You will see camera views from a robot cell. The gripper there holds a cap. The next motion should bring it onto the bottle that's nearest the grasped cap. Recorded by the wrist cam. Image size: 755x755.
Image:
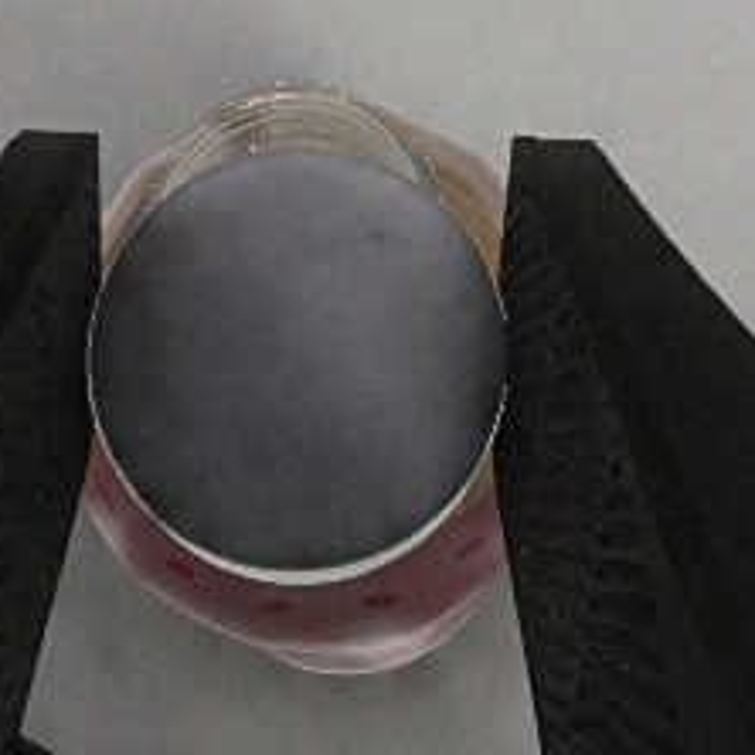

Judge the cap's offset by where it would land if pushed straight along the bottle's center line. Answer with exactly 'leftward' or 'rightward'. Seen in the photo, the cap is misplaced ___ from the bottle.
rightward

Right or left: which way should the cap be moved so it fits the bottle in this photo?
left

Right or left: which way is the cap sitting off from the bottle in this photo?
right

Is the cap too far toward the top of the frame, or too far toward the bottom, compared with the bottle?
Too far toward the bottom

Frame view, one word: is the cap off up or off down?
down

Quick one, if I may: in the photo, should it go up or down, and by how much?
Up, 16 mm
